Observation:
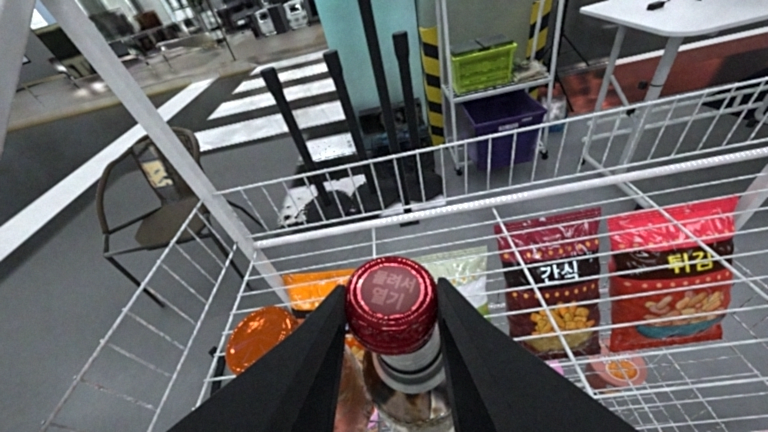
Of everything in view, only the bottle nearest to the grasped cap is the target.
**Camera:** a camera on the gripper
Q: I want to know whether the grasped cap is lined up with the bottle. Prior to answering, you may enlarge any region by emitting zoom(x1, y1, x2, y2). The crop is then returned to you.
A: zoom(310, 240, 490, 420)
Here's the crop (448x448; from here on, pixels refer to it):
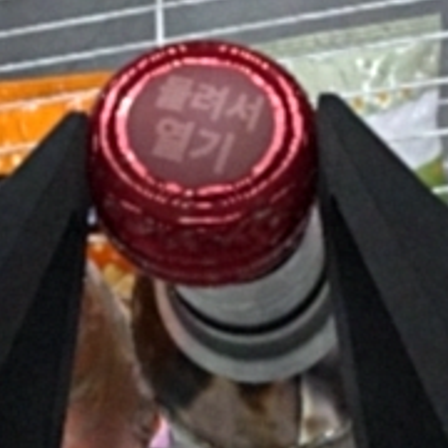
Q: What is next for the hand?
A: Swing the grasped cap's tail end 9° left, pivoting on its leading end. Move the grasped cap 3 mm right and 5 mm farther from the camera. Then slide it straight on.
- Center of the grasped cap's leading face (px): (203, 179)
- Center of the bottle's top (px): (234, 208)
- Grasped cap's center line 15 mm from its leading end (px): (200, 124)
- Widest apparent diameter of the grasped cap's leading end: 225 px
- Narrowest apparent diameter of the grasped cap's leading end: 199 px
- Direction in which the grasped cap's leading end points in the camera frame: [0.05, 0.78, 0.62]
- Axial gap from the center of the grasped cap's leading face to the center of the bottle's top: 22 mm
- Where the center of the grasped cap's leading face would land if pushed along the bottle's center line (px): (224, 235)
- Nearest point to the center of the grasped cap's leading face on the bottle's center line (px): (215, 149)
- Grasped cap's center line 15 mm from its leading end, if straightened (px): (186, 131)
